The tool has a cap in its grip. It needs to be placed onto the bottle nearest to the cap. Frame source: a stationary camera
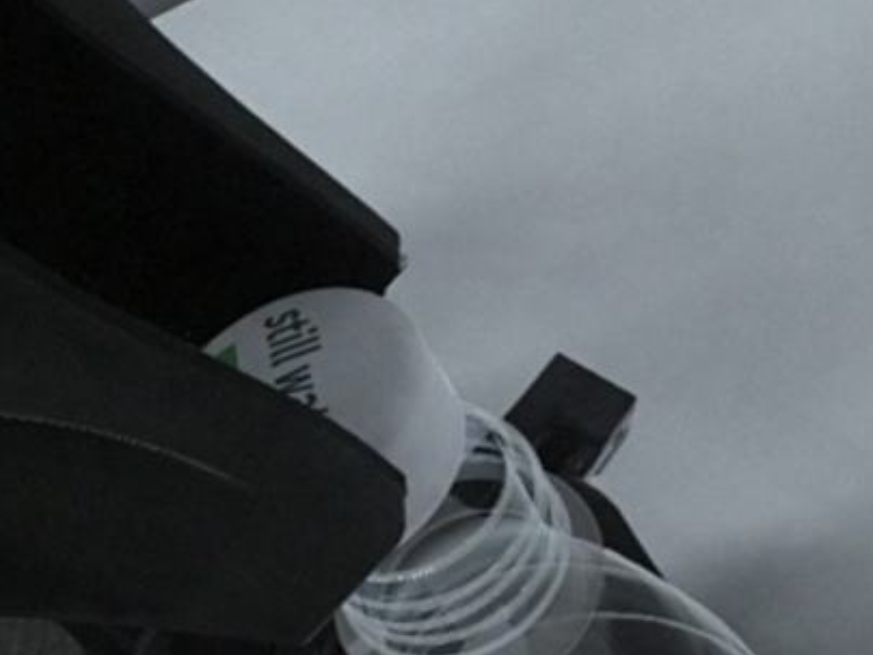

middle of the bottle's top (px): (405, 481)
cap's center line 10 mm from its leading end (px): (288, 402)
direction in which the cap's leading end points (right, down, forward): [0.47, 0.72, 0.52]
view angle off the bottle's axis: 44.1°
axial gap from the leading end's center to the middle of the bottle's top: 4 mm
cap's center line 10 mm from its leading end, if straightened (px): (289, 402)
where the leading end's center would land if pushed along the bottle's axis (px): (345, 485)
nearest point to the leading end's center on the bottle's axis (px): (389, 456)
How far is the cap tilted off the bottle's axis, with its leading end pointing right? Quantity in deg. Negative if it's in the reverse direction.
0.5
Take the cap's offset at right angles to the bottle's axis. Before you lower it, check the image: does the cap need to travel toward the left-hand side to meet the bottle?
No
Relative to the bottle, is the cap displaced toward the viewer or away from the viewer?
Away from the viewer
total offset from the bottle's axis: 7 mm
